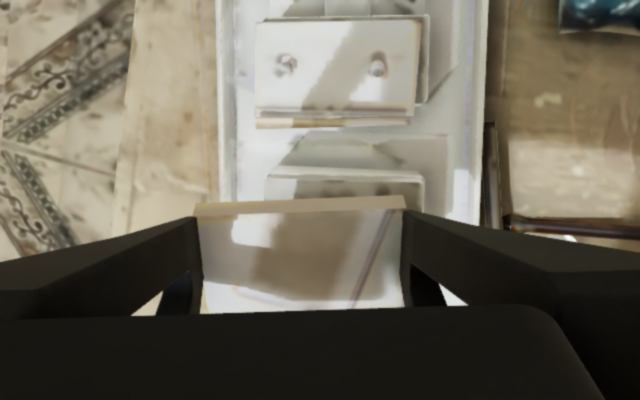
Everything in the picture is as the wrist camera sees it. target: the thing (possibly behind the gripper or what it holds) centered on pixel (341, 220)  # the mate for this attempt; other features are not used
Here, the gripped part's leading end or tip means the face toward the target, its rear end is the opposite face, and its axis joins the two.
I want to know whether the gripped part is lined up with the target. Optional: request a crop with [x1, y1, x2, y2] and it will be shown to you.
[150, 30, 520, 400]
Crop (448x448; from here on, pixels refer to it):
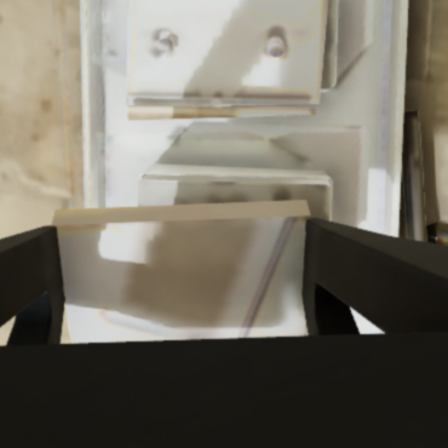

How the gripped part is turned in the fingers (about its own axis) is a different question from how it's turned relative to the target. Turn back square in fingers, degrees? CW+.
+2°

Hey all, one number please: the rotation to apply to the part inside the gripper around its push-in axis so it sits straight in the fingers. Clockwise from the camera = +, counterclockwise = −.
2°

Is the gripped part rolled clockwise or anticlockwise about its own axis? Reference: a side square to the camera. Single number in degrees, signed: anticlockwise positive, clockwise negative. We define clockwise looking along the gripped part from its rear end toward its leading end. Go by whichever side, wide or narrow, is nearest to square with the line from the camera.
+3

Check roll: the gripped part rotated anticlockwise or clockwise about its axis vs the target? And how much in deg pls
1° anticlockwise

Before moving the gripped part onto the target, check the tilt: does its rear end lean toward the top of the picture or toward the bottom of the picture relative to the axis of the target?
Down

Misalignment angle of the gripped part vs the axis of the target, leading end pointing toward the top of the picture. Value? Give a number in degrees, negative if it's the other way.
+22

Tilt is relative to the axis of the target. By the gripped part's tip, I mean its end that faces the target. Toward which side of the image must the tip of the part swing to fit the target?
Right

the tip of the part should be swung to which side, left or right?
right

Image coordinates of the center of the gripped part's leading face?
[185, 263]

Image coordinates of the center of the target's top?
[232, 230]

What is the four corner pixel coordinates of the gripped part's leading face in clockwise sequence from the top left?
[55, 210], [306, 195], [303, 312], [76, 324]

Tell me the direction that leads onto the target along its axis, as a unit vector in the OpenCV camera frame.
[0.18, -0.17, 0.97]

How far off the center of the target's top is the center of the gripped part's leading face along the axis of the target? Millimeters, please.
Can't tell exactly when looking along the axis: about 19 to 37 mm. A look from the side would settle it.

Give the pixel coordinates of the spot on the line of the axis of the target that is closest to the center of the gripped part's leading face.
[208, 263]

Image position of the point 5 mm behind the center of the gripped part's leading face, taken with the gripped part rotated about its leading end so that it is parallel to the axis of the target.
[180, 270]

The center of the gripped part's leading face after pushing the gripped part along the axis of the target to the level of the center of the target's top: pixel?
[213, 230]
